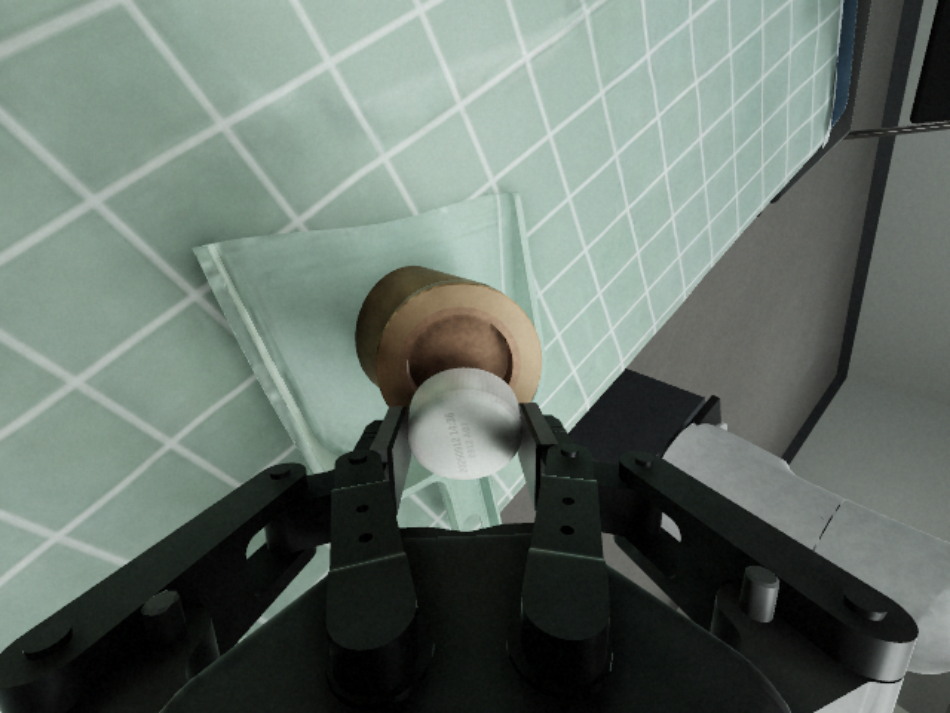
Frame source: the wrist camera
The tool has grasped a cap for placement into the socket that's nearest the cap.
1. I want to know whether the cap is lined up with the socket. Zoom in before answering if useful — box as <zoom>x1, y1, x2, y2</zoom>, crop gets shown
<zoom>340, 180, 650, 490</zoom>
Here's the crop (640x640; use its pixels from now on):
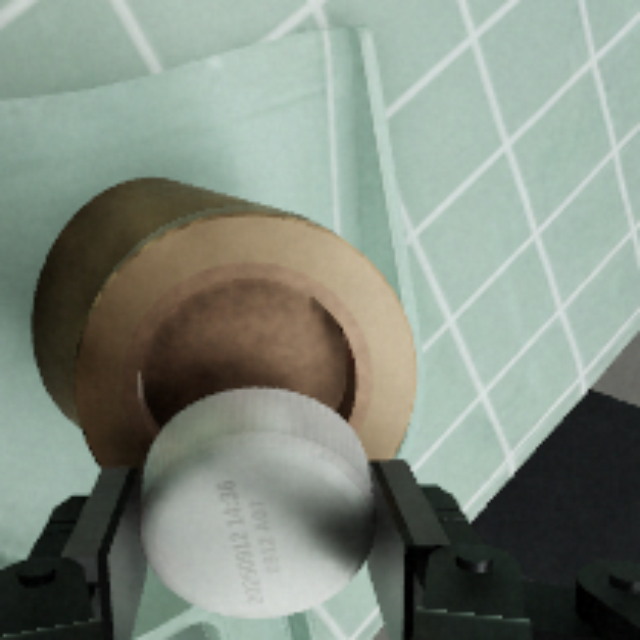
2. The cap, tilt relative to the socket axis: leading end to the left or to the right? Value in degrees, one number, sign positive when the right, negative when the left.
+7
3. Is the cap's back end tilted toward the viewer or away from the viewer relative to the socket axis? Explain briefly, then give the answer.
Leading end at (256, 480)
10 mm back along its center line: (257, 516)
If it were straight, that would be at (261, 503)
The difference has a component of 12.4 px away from the viewer
At about 5.18 px/mm, that's 12.4 / 5.18 = 2.4 mm
Its back end leans asin(2.4 / 10) = 14° that way, so its leading end points toward the viewer
Answer: Away
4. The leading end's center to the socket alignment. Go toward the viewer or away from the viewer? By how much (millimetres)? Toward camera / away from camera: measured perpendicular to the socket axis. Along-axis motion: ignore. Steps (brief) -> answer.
Leading end at (256, 480), socket at (249, 386)
Gap along the axis ≈ 12.1 mm
Pushed straight in, it lands at (251, 455)
Its miss has a component of 67.2 px away from the viewer
Scale that way ≈ 4.75 px/mm
Offset = 67.2 / 4.75 = 14.1 mm
Answer: Toward, 14.1 mm
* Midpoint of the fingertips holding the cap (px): (255, 524)
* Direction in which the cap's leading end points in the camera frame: [-0.04, -0.52, 0.86]
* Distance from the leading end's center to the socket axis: 14.4 mm
